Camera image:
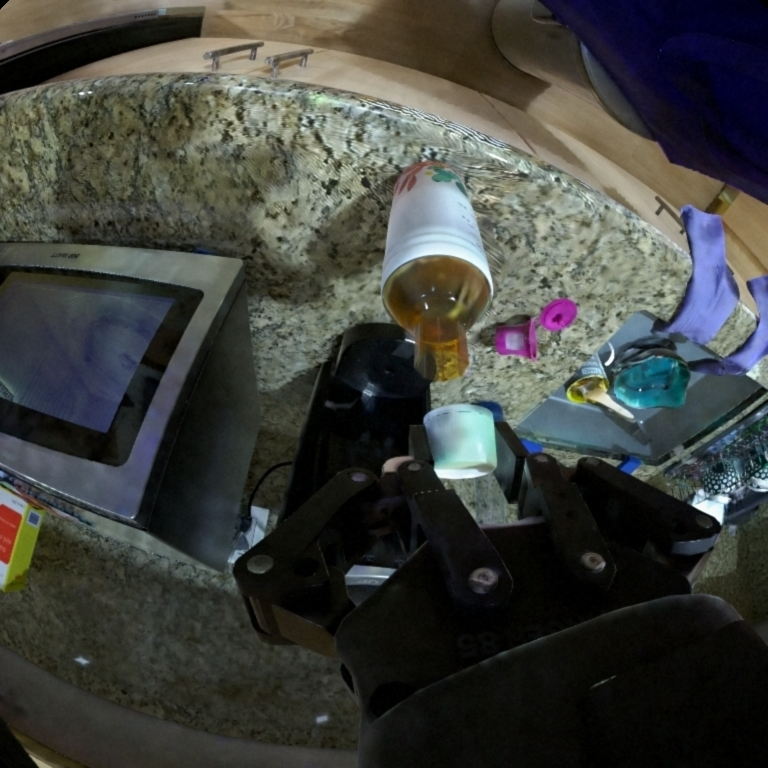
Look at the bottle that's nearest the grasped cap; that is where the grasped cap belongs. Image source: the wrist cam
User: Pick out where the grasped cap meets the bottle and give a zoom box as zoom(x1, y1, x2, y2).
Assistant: zoom(360, 310, 560, 510)
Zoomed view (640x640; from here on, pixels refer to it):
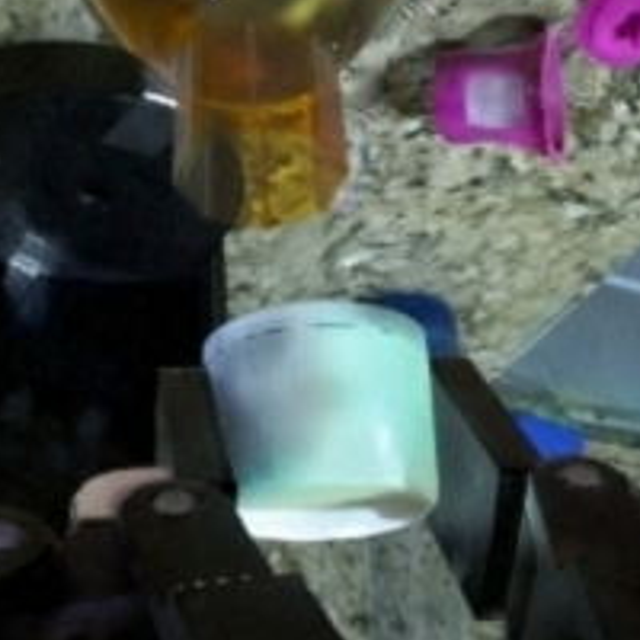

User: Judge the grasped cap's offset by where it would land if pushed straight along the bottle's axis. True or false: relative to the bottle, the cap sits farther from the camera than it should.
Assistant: True

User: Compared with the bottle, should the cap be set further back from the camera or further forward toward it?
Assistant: Further forward

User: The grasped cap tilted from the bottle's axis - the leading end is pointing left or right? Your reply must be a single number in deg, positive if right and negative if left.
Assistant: 0

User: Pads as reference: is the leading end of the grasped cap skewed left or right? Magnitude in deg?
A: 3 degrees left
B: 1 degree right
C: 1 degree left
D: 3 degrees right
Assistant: D

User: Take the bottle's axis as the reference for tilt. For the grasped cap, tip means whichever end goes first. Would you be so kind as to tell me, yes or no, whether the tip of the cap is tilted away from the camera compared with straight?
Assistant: No

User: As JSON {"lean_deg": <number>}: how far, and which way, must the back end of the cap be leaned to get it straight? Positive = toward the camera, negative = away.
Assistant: {"lean_deg": 8}
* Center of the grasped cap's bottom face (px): [314, 347]
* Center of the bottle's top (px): [260, 178]
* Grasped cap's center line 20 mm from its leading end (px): [319, 482]
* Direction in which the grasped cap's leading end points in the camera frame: [0.04, -0.88, 0.47]
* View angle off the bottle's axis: 51 degrees
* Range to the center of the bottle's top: 18.1 cm
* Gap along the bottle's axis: 27.5 mm
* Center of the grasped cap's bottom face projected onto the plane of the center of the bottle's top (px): [305, 193]
